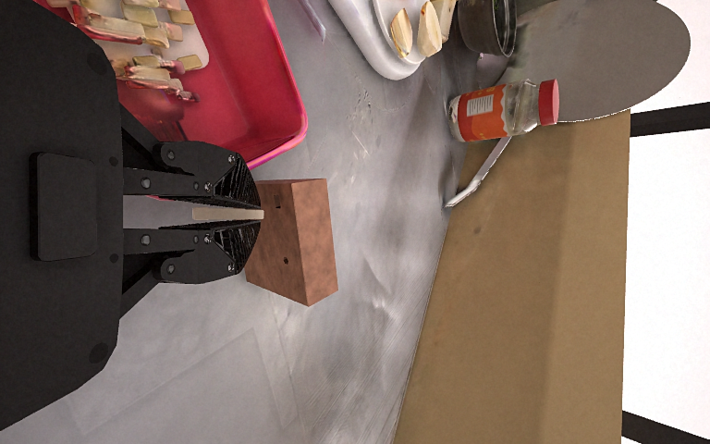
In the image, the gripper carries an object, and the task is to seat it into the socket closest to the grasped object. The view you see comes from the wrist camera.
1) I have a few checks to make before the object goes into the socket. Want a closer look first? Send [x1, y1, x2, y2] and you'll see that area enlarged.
[220, 170, 320, 270]
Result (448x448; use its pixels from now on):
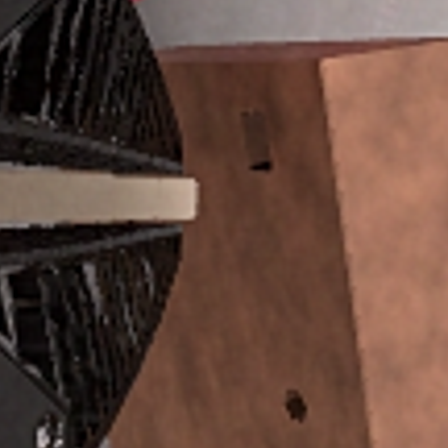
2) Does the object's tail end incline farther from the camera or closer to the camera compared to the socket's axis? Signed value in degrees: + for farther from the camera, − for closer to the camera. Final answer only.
-2.6
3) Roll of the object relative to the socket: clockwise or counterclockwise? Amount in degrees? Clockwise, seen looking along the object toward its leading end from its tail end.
Hard to tell from this view: somewhere between 23.0° clockwise and 16.0° counterclockwise. I'd look again from closer, or from another side.
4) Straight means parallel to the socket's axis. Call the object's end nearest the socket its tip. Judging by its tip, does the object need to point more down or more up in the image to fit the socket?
up
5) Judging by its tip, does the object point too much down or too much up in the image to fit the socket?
down
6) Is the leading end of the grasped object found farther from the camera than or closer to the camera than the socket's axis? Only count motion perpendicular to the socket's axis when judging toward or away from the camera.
farther
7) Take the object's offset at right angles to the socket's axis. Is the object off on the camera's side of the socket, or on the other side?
the other side
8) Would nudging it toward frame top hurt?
No
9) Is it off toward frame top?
No
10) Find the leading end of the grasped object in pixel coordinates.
(191, 198)
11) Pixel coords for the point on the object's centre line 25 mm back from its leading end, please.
(37, 196)
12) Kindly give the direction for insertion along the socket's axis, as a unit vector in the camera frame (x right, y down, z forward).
[0.65, -0.22, 0.73]
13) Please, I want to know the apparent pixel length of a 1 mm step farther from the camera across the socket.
3.5
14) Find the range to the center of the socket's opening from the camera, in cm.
21.8 cm
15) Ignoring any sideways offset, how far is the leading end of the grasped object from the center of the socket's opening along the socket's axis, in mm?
10.6 mm
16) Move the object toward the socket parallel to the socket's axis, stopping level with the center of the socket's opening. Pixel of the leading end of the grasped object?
(248, 185)
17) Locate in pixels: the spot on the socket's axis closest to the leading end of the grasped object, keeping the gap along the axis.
(198, 152)
